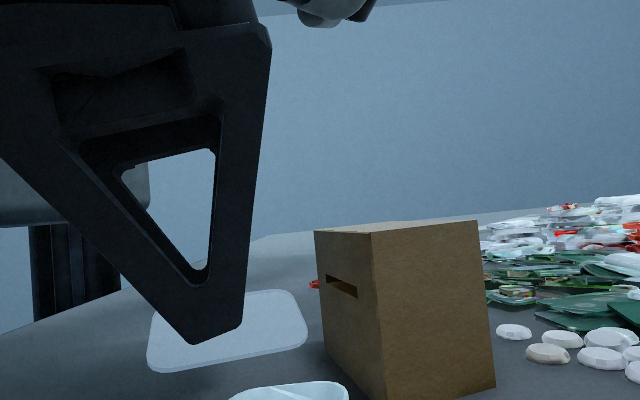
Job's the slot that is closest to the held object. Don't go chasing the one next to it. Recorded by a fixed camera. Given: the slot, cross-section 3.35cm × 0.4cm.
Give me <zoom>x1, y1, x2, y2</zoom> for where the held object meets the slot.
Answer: <zoom>50, 50, 400, 400</zoom>
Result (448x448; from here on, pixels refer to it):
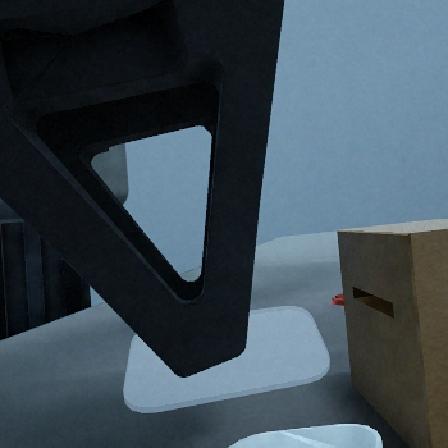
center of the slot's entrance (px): (370, 300)
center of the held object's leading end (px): (320, 336)
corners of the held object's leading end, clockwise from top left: (308, 308), (333, 364), (333, 369), (308, 312)
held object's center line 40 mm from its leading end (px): (159, 362)
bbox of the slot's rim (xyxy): [352, 286, 394, 318]
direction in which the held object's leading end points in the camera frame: [0.95, -0.06, 0.31]
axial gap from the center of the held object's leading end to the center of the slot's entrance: 16.9 mm
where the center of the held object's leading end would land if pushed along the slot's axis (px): (378, 325)
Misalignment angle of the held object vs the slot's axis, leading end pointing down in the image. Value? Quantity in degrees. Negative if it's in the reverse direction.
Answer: +1
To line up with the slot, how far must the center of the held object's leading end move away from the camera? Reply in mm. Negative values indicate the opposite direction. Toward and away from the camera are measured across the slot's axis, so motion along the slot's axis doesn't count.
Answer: +3.1
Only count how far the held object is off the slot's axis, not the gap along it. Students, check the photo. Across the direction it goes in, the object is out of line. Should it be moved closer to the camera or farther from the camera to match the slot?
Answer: Farther
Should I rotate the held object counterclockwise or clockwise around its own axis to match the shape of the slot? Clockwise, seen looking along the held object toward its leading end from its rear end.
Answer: counterclockwise
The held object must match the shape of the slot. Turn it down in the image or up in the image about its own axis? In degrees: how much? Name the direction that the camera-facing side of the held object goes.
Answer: up, 23°
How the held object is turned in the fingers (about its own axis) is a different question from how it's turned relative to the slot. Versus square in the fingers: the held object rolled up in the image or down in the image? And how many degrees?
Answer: down, 22°
